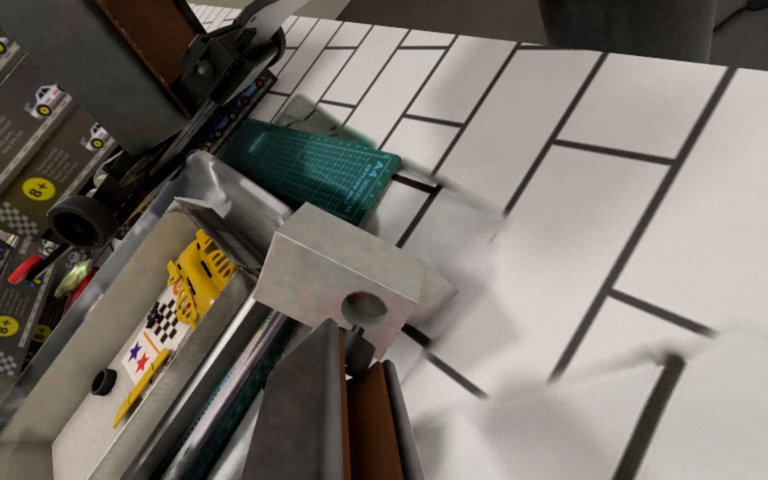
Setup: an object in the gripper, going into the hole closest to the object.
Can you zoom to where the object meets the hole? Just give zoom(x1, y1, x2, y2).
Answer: zoom(300, 230, 440, 370)
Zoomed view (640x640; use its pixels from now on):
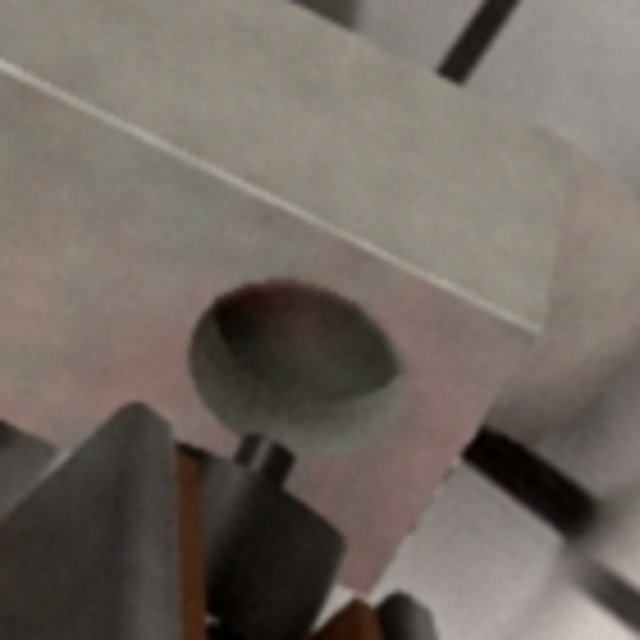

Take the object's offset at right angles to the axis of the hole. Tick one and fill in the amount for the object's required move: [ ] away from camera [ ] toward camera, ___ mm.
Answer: Away from camera, 8.0 mm

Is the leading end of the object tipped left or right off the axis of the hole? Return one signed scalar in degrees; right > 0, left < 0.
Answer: +7

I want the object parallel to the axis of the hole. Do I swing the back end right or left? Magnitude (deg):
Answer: right, 7°

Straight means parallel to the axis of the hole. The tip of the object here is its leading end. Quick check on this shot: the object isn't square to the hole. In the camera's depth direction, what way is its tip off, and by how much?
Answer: Toward the camera, 34°

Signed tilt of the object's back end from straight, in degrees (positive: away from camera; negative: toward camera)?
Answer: +34°

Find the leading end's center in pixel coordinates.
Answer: x=271, y=447

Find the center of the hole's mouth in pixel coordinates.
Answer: x=294, y=372

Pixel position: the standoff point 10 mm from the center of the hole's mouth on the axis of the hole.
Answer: x=264, y=451

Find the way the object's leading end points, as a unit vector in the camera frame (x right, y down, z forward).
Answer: [0.43, -0.77, 0.47]

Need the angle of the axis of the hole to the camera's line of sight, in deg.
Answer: 39°

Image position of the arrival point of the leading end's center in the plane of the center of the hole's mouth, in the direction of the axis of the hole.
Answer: x=326, y=297

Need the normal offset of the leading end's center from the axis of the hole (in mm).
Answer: 8.1 mm
